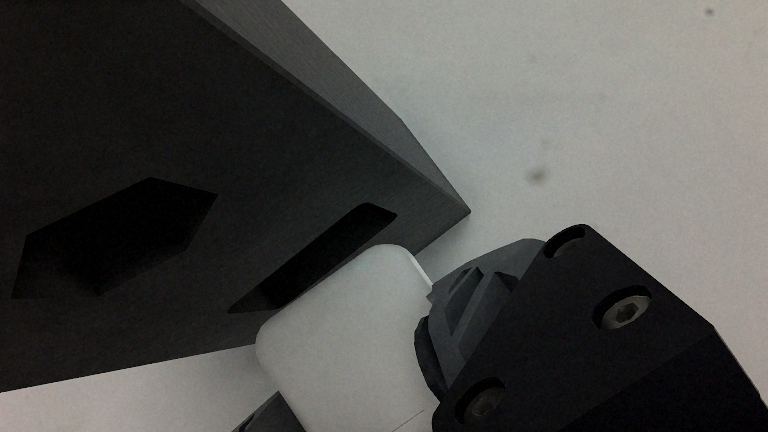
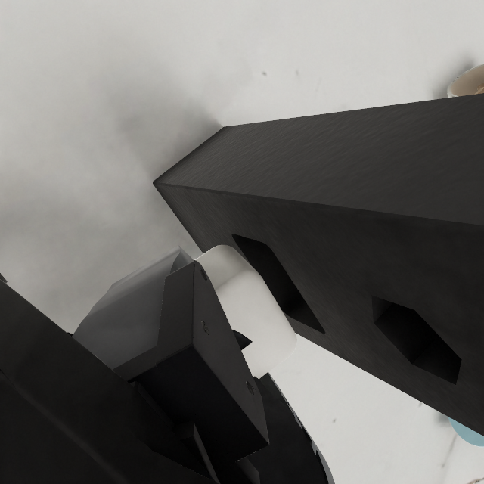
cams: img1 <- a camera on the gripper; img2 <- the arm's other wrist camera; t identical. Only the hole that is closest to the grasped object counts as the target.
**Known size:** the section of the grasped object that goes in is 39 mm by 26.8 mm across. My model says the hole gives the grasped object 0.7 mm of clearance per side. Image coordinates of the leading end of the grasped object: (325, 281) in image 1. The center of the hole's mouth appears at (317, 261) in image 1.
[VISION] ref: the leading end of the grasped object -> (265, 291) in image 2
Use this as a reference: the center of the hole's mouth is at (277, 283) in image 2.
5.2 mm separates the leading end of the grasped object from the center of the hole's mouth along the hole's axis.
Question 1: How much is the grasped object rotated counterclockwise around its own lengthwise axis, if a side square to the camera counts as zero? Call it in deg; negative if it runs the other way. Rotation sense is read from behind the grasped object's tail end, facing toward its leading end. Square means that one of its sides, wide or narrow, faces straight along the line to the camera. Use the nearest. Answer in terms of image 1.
10
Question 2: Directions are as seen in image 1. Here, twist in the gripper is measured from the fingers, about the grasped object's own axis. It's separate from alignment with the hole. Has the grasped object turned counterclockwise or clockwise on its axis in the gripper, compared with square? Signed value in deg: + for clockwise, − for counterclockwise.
7
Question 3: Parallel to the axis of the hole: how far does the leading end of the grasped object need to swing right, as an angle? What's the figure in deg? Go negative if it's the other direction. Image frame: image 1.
1
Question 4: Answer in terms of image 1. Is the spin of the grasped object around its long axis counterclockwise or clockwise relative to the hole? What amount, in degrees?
8 degrees clockwise
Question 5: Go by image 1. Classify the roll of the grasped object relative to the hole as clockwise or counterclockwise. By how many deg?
8 degrees clockwise
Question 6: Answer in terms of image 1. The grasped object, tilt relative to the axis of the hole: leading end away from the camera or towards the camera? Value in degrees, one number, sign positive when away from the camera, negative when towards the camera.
-10
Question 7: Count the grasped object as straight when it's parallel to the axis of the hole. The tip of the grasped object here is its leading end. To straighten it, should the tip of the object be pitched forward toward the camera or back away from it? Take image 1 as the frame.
The tip should be pitched back away from the camera.
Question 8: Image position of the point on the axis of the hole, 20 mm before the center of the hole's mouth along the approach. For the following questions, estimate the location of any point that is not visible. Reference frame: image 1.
(364, 333)
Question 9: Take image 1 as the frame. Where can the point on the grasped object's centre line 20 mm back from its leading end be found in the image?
(375, 354)
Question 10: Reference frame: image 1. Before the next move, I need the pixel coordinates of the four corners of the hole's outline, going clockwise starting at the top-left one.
(220, 314), (363, 200), (400, 215), (280, 309)
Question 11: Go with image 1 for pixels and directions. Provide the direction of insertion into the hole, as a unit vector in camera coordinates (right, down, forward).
[-0.56, -0.79, 0.27]
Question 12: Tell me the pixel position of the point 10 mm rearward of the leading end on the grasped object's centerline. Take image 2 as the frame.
(241, 308)
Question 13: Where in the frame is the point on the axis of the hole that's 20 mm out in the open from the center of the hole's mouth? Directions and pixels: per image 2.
(234, 322)
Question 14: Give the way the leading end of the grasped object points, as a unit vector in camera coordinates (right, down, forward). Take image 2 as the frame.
[0.81, -0.57, 0.12]
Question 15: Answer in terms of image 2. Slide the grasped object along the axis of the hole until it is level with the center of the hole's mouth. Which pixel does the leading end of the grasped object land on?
(276, 281)
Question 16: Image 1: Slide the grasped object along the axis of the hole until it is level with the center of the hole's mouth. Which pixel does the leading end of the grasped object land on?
(314, 263)
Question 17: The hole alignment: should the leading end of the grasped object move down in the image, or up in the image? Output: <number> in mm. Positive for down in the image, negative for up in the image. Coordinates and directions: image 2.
0.6
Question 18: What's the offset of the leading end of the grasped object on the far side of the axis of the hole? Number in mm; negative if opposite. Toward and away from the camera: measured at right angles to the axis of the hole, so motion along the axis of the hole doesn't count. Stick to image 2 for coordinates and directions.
-0.6
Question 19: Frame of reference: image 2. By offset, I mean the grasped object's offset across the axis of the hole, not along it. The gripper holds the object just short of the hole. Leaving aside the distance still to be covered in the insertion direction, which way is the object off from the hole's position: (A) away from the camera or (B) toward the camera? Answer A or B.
B
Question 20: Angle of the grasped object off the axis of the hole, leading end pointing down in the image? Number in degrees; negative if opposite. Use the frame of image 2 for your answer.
7
